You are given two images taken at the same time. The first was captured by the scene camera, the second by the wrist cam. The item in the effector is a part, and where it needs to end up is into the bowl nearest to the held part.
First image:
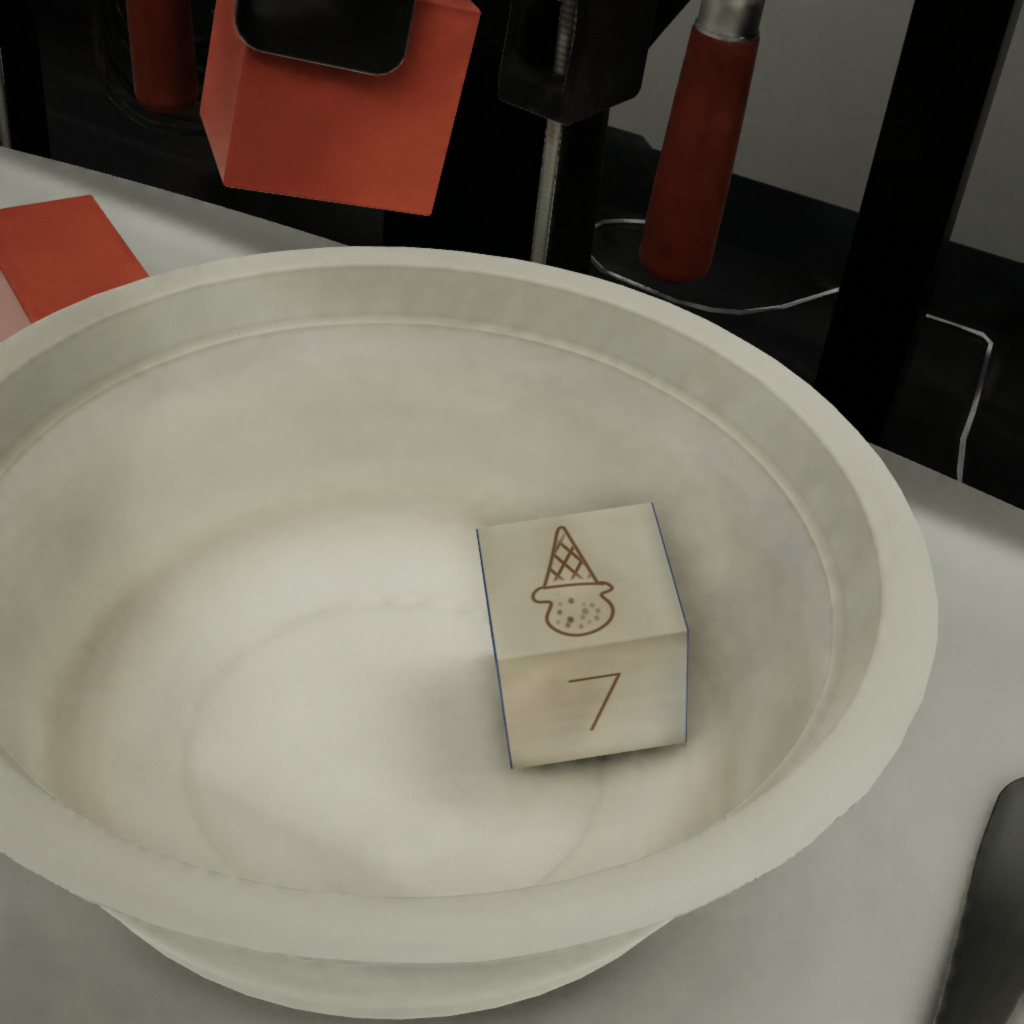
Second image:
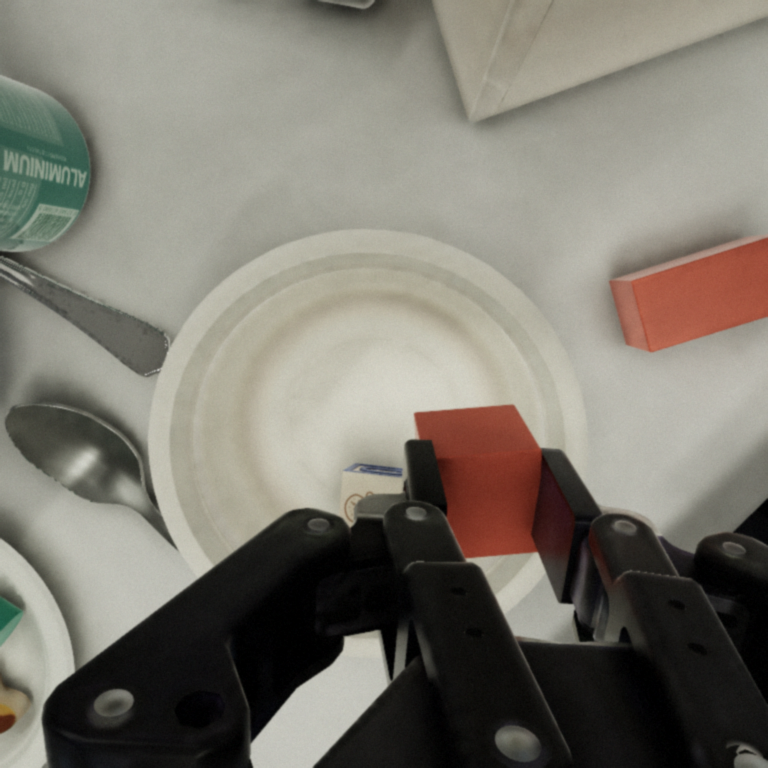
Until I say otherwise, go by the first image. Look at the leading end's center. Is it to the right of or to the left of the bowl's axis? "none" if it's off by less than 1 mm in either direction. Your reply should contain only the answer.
left
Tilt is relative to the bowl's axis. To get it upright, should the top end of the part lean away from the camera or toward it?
toward
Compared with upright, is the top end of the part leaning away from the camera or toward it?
away
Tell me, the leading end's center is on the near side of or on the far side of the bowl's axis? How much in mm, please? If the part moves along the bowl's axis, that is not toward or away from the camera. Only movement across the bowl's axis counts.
30 mm to the far side
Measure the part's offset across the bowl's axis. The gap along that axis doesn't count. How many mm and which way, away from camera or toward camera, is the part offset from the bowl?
30 mm away from the camera.
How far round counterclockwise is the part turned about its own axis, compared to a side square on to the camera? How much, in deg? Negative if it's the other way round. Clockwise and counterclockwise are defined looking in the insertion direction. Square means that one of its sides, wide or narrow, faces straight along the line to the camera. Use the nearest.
14
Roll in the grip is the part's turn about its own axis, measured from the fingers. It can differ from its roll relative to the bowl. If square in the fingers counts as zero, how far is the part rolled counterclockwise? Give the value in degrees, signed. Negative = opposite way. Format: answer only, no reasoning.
8
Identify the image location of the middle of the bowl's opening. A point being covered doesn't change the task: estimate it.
(408, 497)
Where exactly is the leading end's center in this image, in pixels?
(311, 164)
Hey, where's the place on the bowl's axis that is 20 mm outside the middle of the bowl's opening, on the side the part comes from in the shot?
(413, 385)
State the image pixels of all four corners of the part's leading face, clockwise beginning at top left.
(197, 114), (387, 145), (432, 217), (223, 187)
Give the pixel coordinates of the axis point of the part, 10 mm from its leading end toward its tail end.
(325, 98)
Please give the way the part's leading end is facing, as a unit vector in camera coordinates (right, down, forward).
[-0.26, 0.82, 0.50]
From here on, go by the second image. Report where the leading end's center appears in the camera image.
(465, 454)
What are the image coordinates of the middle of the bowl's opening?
(365, 454)
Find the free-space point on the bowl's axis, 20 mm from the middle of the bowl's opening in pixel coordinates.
(361, 471)
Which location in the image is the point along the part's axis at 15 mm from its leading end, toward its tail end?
(474, 479)
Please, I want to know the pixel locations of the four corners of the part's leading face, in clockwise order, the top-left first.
(413, 411), (514, 403), (514, 494), (419, 503)
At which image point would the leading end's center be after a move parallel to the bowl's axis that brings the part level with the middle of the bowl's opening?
(456, 425)
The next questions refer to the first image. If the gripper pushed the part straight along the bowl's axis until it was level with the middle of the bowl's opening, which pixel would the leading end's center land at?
(313, 381)
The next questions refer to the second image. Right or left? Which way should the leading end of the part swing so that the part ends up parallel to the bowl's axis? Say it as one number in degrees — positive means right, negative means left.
5
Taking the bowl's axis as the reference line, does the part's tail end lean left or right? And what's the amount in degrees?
5° right
